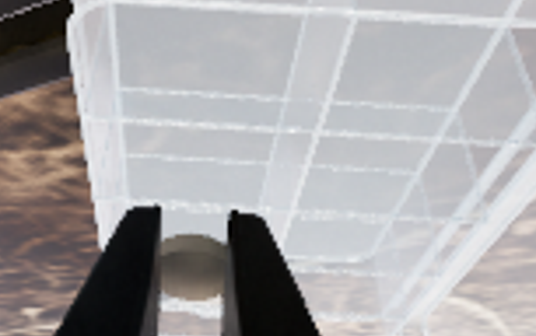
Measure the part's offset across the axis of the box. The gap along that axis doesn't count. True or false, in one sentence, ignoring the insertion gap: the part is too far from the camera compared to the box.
False, it is not too far from the camera.

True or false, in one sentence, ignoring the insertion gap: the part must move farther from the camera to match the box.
True, it must move farther from the camera.

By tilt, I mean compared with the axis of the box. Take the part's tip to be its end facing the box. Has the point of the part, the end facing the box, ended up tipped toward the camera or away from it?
Away from it

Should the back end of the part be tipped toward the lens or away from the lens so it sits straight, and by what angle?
Away from the lens, 12°
